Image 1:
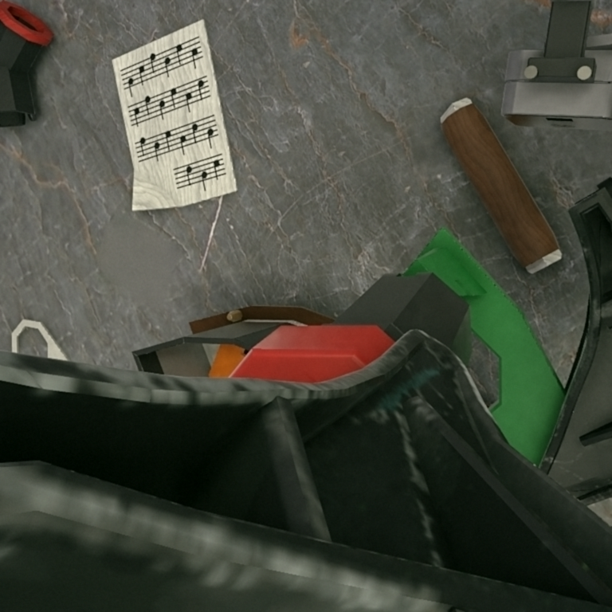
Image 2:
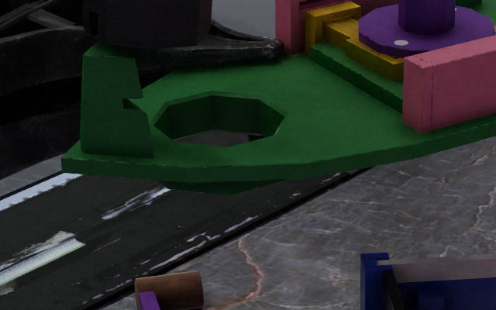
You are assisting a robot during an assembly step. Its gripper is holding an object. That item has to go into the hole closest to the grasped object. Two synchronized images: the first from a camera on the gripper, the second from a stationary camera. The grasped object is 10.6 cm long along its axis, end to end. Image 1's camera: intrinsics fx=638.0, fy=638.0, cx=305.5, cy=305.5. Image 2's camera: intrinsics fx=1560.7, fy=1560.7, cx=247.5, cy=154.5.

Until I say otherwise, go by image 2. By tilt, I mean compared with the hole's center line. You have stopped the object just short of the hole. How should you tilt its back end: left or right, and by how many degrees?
Left, 6°
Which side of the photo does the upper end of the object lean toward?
The right.
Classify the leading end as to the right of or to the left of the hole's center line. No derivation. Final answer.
Left
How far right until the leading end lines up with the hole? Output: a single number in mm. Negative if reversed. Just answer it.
+24.8
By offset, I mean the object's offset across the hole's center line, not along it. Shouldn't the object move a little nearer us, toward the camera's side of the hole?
No
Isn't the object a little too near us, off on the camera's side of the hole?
Yes
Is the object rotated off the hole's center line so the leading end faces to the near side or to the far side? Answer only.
Near side
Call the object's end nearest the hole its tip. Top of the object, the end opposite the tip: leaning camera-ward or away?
Away
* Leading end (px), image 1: [414, 325]
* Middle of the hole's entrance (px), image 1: [444, 377]
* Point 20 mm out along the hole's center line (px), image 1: [431, 388]
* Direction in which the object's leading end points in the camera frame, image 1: [0.36, -0.28, 0.89]
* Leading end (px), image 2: [146, 35]
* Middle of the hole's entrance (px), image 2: [220, 118]
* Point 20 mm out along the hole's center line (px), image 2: [218, 67]
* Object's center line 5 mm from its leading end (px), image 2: [147, 21]
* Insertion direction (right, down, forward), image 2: [0.02, 0.90, 0.43]
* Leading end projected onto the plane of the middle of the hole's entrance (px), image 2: [152, 137]
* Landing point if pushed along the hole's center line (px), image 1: [441, 311]
